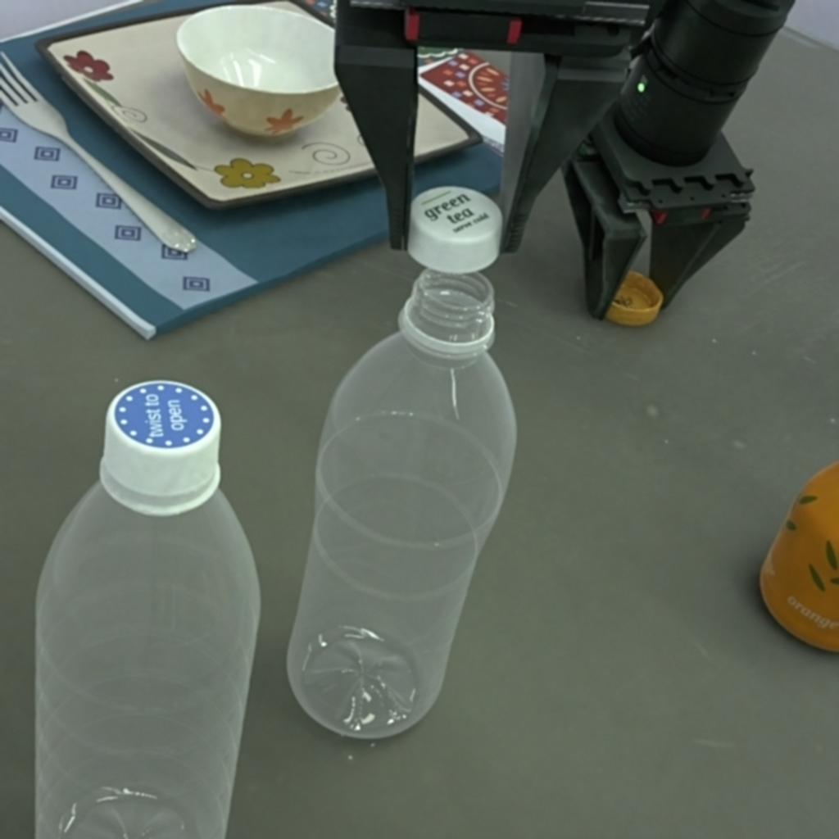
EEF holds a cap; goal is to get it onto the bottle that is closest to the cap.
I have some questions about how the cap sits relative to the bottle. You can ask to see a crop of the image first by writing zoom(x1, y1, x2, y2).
zoom(370, 150, 530, 310)
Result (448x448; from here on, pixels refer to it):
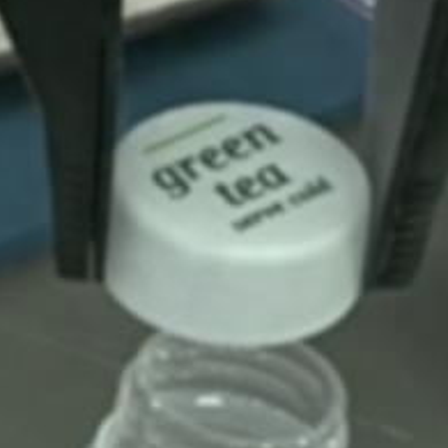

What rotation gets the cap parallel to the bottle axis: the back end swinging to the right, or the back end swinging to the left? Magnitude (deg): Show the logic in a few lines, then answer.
Lower end at (229, 264)
10 mm back along its center line: (238, 193)
If it were straight, that would be at (246, 191)
The difference has a component of 7.2 px to the left
At about 8.88 px/mm, that's 7.2 / 8.88 = 0.8 mm
Its back end leans asin(0.8 / 10) = 5° that way, so its lower end points to the right
=> 5° right

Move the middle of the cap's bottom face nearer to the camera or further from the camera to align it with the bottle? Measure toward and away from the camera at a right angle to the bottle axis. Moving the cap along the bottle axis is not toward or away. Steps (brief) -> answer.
Lower end at (229, 264), bottle at (241, 381)
Gap along the axis ≈ 12.2 mm
Pushed straight on, it lands at (209, 351)
Its miss has a component of 21.7 px further from the camera
Scale that way ≈ 4.89 px/mm
Offset = 21.7 / 4.89 = 4.4 mm
=> Nearer

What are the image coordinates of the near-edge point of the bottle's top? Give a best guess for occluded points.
(227, 442)

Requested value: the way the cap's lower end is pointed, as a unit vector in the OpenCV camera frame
[-0.09, 0.72, 0.69]

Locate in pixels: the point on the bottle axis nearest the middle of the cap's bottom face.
(262, 294)

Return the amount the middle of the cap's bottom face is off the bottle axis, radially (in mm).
6.3
